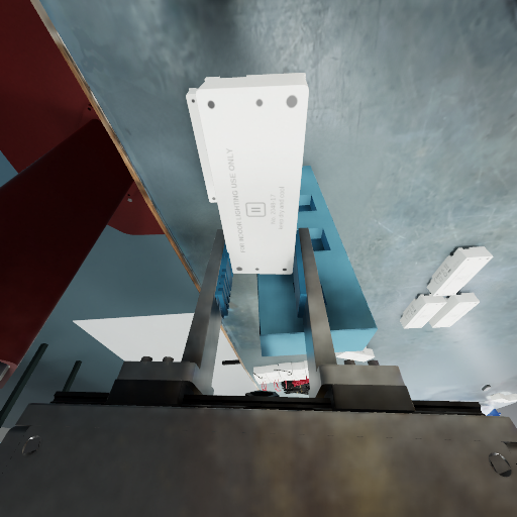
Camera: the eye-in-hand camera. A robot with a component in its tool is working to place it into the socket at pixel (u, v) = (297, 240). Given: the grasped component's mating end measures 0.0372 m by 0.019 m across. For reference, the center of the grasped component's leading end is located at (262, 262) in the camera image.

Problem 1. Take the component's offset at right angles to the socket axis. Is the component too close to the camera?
Yes.

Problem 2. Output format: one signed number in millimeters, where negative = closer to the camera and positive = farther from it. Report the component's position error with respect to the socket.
-25.8
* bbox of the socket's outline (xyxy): [266, 227, 330, 254]

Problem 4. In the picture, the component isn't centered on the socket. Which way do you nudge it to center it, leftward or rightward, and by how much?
Rightward, 23.1 mm
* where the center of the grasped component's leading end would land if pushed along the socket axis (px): (262, 266)
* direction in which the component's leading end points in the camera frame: [0.05, 0.68, 0.73]
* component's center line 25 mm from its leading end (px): (260, 232)
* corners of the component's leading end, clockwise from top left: (235, 251), (291, 252), (292, 274), (231, 273)

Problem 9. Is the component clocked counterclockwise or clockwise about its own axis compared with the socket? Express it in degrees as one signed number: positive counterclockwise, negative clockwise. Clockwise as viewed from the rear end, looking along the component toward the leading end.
-6

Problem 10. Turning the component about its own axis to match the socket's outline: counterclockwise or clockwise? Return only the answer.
counterclockwise
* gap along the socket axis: 3.9 mm
